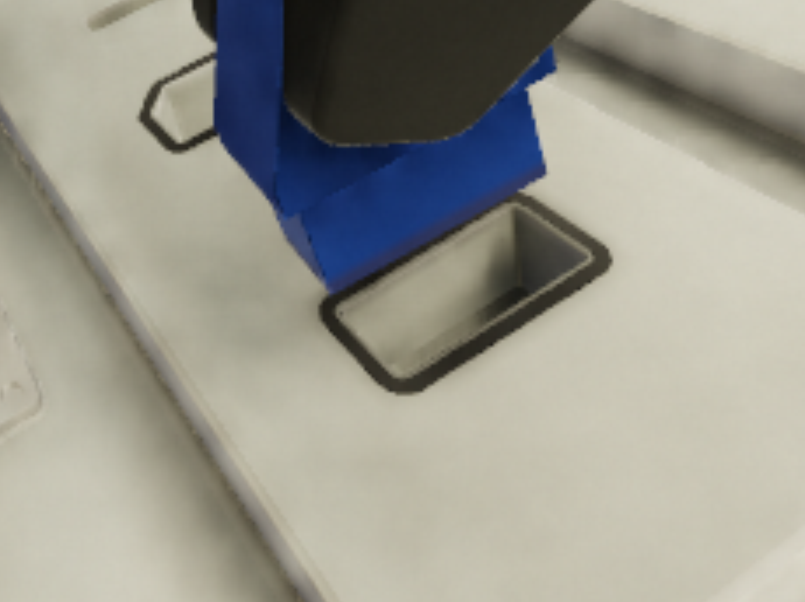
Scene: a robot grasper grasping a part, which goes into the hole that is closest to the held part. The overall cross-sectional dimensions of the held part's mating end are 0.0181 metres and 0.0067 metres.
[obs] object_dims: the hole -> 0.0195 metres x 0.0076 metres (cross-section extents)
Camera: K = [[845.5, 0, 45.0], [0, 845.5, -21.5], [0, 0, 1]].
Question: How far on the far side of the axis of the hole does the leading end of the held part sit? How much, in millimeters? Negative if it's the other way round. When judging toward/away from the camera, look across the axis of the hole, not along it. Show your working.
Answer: Lower end at [411, 207], hole at [461, 283]
Gap along the axis ≈ 13.3 mm
Pushed straight in, it lands at [428, 324]
Its miss has a component of 42.3 px towards the camera
Scale that way ≈ 10.14 px/mm
Offset = 42.3 / 10.14 = 4.2 mm
=> -4.2
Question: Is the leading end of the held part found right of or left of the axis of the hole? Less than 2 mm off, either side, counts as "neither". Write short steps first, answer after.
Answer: Lower end at [411, 207], hole at [461, 283]
Gap along the axis ≈ 13.3 mm
Pushed straight in, it lands at [428, 324]
Its miss has a component of 38.0 px left
Scale that way ≈ 13.18 px/mm
Offset = 38.0 / 13.18 = 2.9 mm
=> Left
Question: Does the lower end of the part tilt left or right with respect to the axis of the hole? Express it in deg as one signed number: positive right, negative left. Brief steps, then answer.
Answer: Lower end at [411, 207]
10 mm back along its center line: [377, 104]
If it were straight, that would be at [396, 104]
The difference has a component of 19.4 px left
At about 15.34 px/mm, that's 19.4 / 15.34 = 1.3 mm
Its back end leans asin(1.3 / 10) = 7° that way, so its lower end points right
=> 7
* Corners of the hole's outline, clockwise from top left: [337, 310], [513, 203], [589, 256], [400, 376]
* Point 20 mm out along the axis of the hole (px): [440, 100]
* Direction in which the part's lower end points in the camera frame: [0.41, 0.83, 0.38]
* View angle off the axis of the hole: 40 degrees
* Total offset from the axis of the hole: 5.1 mm
